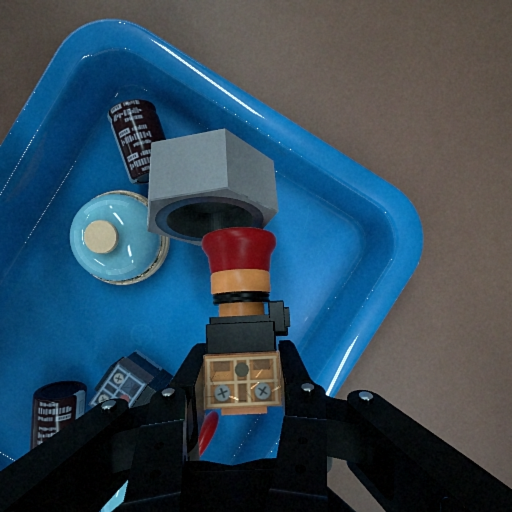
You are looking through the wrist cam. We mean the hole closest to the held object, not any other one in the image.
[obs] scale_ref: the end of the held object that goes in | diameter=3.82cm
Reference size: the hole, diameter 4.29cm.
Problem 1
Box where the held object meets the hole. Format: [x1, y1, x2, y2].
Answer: [70, 150, 370, 450]
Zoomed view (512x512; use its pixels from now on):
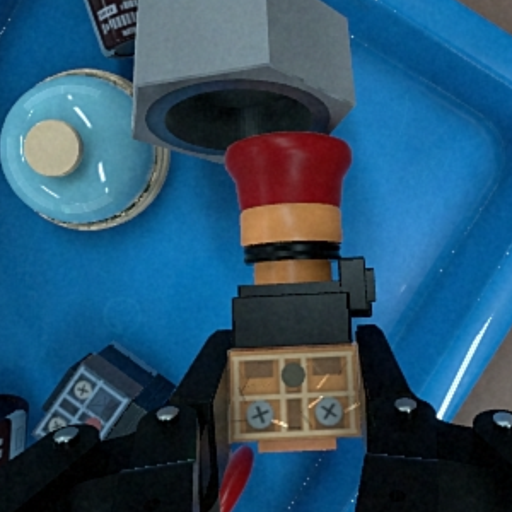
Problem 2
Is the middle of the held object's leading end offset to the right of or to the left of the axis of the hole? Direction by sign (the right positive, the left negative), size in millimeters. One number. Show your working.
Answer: Leading end at [288, 145], hole at [240, 123]
Gap along the axis ≈ 5.1 mm
Pushed straight in, it lands at [287, 130]
Its miss has a component of 47.0 px to the right
Scale that way ≈ 3.36 px/mm
Offset = 47.0 / 3.36 = 14.0 mm
Answer: +14.0
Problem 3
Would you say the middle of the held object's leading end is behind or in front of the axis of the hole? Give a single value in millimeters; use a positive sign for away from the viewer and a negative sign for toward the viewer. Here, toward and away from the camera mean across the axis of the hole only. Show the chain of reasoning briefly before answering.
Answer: Leading end at [288, 145], hole at [240, 123]
Gap along the axis ≈ 5.1 mm
Pushed straight in, it lands at [287, 130]
Its miss has a component of 8.0 px away from the viewer
Scale that way ≈ 1.37 px/mm
Offset = 8.0 / 1.37 = 5.8 mm
Answer: +5.8
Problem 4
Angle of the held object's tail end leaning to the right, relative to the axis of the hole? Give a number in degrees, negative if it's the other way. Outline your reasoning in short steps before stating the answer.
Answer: Leading end at [288, 145]
50 mm back along its center line: [294, 315]
If it were straight, that would be at [298, 314]
The difference has a component of 2.6 px to the left
At about 3.59 px/mm, that's 2.6 / 3.59 = 0.7 mm
Its tail end leans asin(0.7 / 50) = 1° that way, so its leading end points to the right
Answer: -1
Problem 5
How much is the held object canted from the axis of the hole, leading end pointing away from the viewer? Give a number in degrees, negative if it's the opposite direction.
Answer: -6
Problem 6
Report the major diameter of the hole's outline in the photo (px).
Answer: 149 px
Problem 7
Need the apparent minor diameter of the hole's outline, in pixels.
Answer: 62 px
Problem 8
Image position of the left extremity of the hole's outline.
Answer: [165, 126]
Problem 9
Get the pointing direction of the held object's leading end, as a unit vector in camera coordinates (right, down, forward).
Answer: [-0.05, -0.98, 0.21]
